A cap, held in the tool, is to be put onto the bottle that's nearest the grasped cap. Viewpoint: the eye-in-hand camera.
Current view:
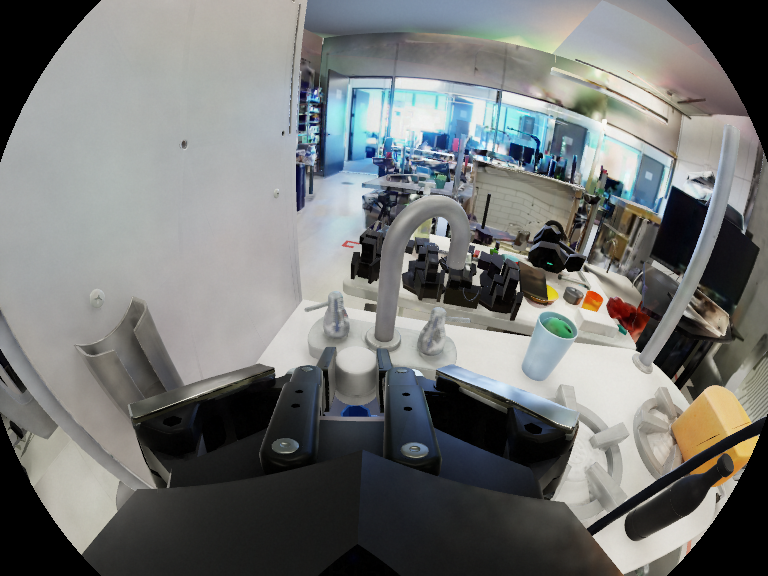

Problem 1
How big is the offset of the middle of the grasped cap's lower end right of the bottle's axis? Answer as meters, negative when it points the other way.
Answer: 0.000

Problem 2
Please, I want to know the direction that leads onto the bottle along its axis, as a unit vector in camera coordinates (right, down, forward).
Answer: [-0.08, 0.85, 0.52]

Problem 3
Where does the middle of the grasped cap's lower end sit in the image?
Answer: (355, 388)

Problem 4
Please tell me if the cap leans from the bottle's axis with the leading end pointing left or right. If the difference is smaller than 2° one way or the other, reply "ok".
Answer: ok

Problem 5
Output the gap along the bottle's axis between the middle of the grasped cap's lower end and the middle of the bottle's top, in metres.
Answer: 0.029

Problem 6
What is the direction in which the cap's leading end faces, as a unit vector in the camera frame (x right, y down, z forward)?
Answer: [-0.08, 0.88, 0.47]

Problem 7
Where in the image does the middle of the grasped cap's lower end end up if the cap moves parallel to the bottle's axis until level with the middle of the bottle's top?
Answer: (355, 415)

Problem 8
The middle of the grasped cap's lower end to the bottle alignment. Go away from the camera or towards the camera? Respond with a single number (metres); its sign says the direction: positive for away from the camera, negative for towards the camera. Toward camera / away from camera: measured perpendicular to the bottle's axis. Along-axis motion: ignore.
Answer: -0.001

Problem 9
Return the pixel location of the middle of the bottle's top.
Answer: (355, 415)
